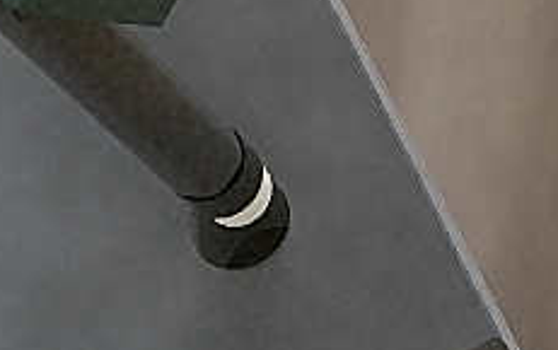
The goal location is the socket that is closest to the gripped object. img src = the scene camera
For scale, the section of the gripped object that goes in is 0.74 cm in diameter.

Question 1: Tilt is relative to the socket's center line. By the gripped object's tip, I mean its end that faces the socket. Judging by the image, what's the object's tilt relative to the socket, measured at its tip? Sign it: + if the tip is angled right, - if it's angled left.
4°
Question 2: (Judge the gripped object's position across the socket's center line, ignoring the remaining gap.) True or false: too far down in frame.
False
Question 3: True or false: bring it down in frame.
True
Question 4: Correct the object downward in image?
Yes
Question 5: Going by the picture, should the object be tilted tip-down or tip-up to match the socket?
tip-down
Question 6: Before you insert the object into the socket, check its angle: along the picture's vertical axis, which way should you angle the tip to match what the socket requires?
Down
